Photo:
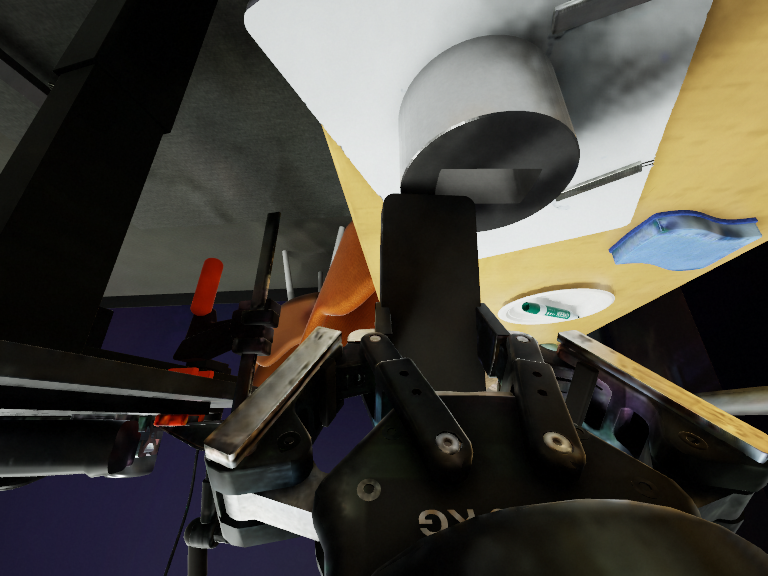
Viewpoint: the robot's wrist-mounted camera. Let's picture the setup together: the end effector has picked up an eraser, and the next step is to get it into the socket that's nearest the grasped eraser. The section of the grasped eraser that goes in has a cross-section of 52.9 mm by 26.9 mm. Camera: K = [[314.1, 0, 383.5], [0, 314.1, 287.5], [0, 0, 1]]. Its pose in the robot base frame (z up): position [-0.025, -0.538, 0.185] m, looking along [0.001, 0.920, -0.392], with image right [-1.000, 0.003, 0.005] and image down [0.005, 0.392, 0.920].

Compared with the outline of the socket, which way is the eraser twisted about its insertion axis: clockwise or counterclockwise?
It's twisted clockwise.
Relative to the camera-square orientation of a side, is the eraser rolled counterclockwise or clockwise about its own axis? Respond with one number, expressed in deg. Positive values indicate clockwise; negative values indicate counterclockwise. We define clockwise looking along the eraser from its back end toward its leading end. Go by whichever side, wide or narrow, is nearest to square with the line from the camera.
11
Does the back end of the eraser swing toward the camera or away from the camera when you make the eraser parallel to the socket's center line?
toward
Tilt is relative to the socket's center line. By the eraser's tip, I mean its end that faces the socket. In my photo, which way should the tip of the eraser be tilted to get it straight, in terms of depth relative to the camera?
Away from the camera
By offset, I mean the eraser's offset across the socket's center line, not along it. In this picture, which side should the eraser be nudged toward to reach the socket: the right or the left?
It should be nudged toward the right.
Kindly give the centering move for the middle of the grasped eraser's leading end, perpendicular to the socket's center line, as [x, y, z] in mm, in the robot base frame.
[-32.3, -10.7, 0.0]
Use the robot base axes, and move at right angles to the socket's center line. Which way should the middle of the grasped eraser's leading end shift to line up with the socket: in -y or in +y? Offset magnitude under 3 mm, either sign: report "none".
-y
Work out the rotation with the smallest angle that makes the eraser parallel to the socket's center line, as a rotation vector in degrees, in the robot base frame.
[11, -1, 0]
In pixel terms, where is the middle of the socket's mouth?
(483, 187)
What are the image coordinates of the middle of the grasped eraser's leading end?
(425, 204)
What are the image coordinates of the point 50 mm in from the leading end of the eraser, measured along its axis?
(426, 286)
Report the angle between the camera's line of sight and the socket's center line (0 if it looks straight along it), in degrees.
51°
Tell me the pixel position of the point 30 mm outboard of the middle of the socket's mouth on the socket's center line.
(491, 232)
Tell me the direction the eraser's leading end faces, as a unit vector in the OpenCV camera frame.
[0.01, -0.98, 0.22]
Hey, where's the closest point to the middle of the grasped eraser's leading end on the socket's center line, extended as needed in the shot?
(484, 192)
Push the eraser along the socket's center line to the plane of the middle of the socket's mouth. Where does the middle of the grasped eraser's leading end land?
(424, 200)
